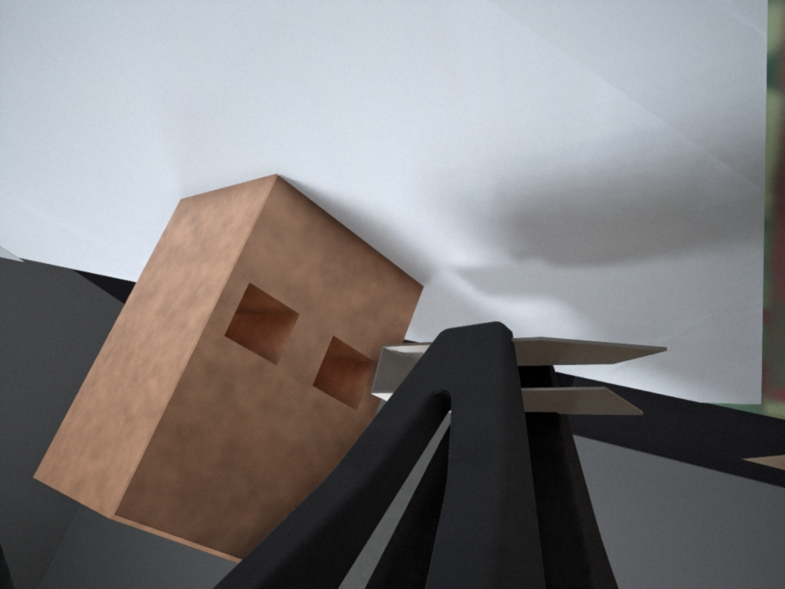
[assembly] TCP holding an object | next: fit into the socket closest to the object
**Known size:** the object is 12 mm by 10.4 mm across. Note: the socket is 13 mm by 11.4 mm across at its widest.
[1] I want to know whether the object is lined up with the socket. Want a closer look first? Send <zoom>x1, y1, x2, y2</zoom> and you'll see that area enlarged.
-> <zoom>260, 250, 560, 550</zoom>
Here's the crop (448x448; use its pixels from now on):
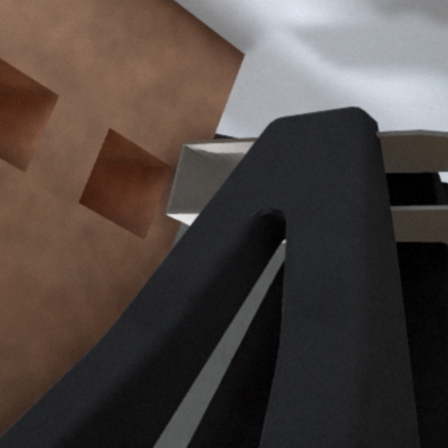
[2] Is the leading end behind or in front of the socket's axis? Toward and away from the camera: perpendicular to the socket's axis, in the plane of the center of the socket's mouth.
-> Behind
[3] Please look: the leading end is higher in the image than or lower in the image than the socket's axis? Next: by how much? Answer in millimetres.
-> 0.1 mm lower
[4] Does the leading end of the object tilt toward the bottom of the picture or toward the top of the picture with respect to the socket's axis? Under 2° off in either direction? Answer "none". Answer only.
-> Down
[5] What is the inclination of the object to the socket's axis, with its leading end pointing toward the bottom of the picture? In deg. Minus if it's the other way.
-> +4
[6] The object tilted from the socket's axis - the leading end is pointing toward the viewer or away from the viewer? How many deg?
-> 1° toward
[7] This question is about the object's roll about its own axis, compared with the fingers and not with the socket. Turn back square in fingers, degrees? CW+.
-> +7°
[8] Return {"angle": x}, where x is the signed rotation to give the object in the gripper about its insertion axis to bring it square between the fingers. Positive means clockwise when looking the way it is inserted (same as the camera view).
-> {"angle": 7}
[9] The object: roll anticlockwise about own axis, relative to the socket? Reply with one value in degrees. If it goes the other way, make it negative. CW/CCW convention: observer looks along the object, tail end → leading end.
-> +5
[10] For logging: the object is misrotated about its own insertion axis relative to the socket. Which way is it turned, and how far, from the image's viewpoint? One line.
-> counterclockwise 5 degrees
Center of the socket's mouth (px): (127, 184)
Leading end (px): (204, 192)
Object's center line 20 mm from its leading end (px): (315, 190)
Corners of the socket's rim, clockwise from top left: (109, 127), (172, 167), (144, 240), (78, 202)
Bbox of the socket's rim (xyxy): [78, 127, 172, 240]
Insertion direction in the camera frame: [-0.67, 0.02, 0.74]
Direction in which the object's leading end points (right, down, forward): [-0.69, 0.09, 0.72]
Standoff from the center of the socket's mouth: 10.4 mm
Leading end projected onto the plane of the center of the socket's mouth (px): (155, 187)
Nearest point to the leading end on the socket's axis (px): (175, 188)
